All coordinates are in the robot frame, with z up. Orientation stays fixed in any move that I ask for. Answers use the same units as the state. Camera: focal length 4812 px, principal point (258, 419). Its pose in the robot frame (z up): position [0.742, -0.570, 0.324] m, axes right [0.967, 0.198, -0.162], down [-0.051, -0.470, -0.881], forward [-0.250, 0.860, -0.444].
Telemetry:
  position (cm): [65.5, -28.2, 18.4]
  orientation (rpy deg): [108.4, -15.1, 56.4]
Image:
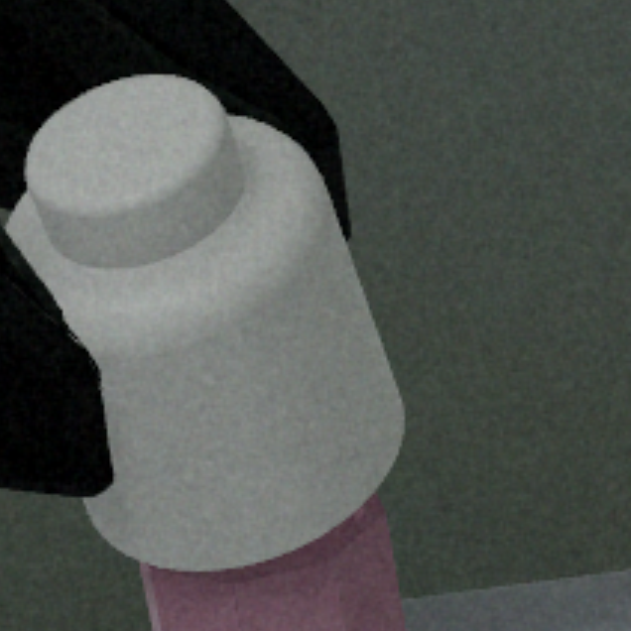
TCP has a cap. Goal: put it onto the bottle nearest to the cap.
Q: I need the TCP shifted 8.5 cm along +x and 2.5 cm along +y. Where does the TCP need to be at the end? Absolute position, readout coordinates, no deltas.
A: [74.0, -25.7, 18.4]
